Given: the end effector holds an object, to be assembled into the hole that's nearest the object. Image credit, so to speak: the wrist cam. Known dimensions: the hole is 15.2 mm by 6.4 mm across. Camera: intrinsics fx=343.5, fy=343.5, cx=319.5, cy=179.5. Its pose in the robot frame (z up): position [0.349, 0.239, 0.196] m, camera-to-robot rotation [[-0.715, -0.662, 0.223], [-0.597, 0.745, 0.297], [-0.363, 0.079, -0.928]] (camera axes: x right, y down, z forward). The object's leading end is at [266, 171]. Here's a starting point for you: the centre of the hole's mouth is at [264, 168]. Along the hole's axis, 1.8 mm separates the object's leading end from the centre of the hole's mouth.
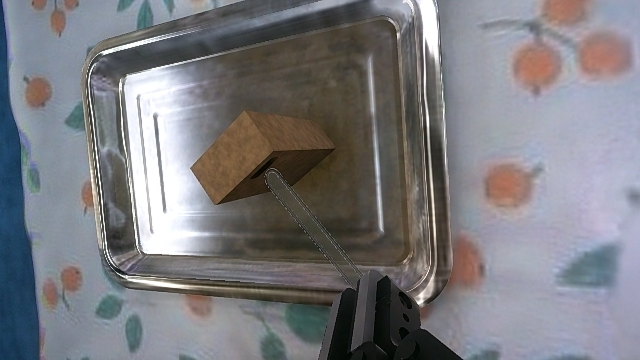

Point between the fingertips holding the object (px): [371, 309]
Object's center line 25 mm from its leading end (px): [304, 216]
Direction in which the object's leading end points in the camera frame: [-0.65, -0.75, 0.13]
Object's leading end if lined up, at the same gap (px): [266, 171]
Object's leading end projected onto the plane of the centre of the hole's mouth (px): [264, 167]
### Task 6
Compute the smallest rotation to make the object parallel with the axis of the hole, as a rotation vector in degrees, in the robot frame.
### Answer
[1, 3, -4]
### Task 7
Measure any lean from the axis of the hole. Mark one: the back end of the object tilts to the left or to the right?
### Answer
right
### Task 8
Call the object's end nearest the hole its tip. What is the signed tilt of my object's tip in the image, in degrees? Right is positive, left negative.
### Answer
-4.9°
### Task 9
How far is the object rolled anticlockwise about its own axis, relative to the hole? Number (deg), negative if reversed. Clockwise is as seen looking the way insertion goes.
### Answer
23.8
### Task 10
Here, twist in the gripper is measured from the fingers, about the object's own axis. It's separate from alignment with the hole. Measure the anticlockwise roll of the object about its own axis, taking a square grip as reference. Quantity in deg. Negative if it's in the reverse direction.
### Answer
19.0
